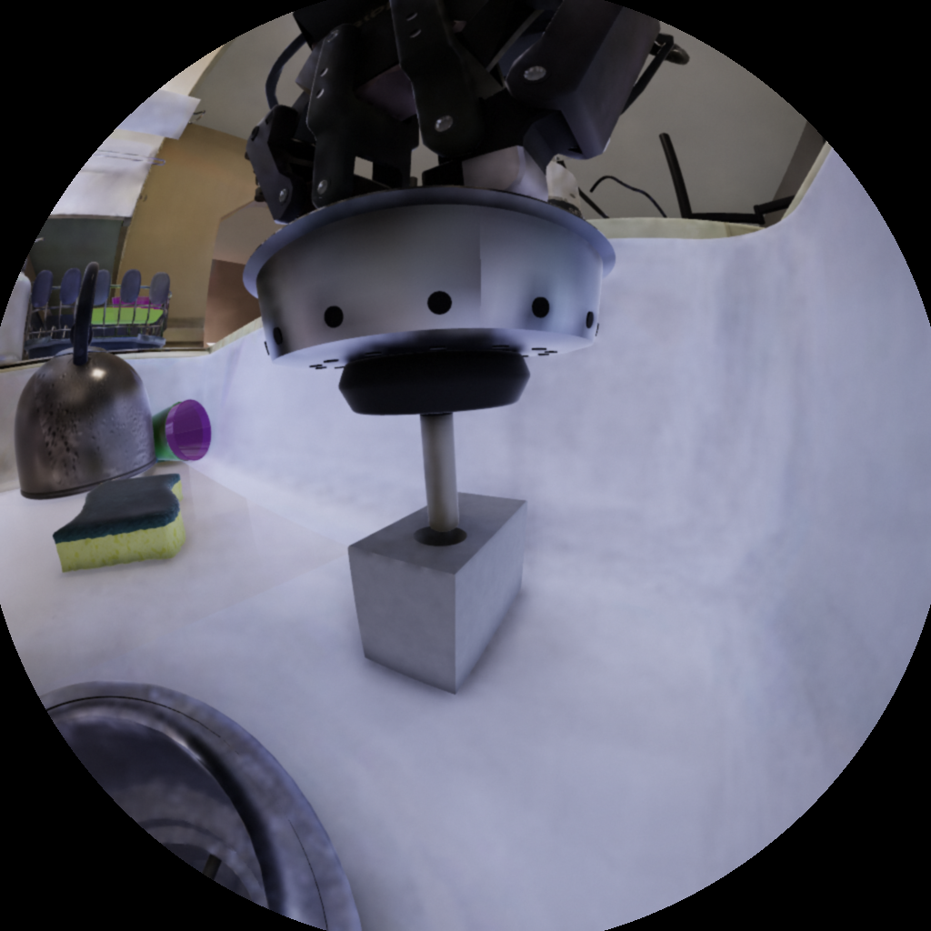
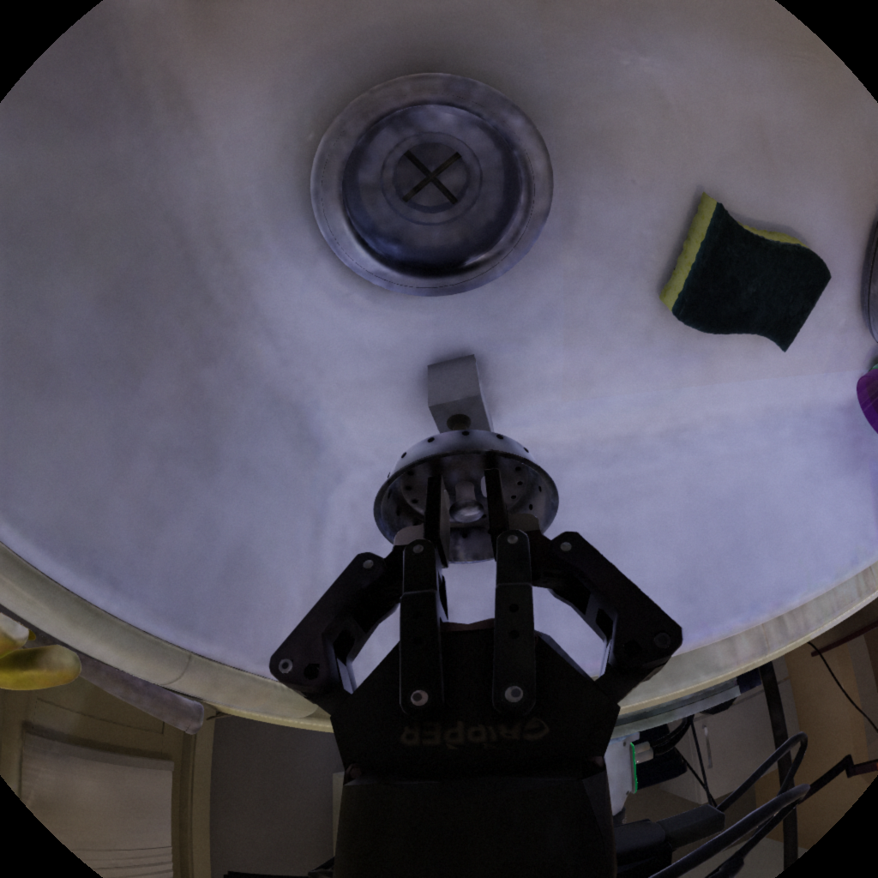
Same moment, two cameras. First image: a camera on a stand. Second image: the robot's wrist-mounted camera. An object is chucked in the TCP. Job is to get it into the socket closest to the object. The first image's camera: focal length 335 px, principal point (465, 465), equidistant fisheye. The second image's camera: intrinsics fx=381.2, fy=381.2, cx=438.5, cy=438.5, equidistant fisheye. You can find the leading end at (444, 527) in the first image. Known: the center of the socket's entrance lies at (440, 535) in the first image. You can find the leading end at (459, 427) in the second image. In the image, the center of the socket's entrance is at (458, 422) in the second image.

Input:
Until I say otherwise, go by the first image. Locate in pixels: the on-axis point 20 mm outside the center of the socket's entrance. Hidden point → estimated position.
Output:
(439, 457)
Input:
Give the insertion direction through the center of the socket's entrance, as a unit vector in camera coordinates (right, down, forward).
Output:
[-0.01, 0.98, 0.18]
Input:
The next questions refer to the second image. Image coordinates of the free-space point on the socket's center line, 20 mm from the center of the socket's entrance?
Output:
(461, 450)
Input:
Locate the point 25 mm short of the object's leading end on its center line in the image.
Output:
(462, 459)
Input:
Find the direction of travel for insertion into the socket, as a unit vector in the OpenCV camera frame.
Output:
[-0.03, -0.74, 0.67]
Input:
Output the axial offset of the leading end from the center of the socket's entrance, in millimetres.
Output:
1.5
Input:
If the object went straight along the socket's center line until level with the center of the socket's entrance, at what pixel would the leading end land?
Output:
(459, 425)
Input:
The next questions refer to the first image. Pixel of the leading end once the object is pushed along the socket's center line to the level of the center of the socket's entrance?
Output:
(444, 532)
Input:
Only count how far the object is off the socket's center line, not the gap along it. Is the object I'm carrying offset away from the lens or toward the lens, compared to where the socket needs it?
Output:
It's offset away from the lens.
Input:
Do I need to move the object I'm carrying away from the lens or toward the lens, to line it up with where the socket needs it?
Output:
I need to move it toward the lens.
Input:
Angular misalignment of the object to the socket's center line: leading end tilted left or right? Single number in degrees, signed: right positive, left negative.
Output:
4
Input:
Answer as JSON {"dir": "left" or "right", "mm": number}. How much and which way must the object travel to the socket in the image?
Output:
{"dir": "left", "mm": 1.1}
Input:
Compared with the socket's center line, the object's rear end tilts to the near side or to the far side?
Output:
near side
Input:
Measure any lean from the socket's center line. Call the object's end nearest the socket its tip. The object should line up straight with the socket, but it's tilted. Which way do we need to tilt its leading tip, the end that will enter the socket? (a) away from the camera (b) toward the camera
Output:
b
